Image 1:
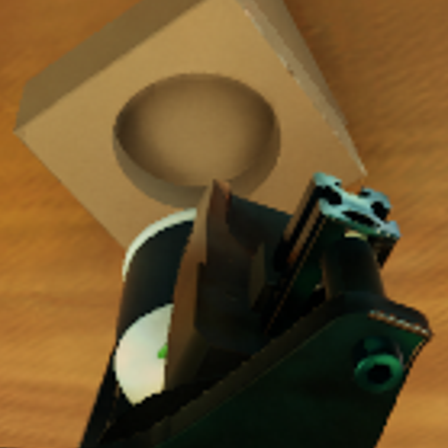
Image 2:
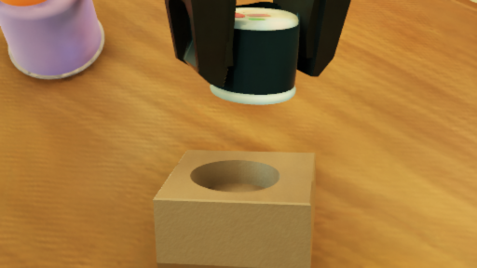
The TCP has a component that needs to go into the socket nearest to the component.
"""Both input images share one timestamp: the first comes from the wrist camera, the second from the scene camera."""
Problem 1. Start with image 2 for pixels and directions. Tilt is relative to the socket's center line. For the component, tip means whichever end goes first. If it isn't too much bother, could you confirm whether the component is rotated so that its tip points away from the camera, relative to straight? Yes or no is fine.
Yes

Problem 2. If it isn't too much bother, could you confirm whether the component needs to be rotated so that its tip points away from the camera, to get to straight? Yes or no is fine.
No

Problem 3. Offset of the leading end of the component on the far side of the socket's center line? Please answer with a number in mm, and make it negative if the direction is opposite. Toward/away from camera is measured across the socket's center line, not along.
9

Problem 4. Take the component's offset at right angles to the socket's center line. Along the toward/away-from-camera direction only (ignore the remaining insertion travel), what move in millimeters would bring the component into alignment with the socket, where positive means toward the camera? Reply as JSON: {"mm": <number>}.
{"mm": 9}
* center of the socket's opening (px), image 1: (197, 143)
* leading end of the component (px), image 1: (214, 272)
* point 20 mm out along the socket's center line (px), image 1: (204, 194)
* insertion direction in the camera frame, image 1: [-0.10, -0.44, 0.89]
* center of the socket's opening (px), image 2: (235, 175)
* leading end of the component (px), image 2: (253, 92)
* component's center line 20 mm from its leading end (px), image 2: (254, 40)
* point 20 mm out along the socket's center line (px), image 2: (234, 124)
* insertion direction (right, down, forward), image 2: [0.02, 0.96, 0.28]
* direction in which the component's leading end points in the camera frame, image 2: [-0.01, 0.94, 0.34]
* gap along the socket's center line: 30 mm
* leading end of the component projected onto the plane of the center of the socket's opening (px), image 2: (254, 166)
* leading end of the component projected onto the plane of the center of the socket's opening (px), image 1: (202, 189)
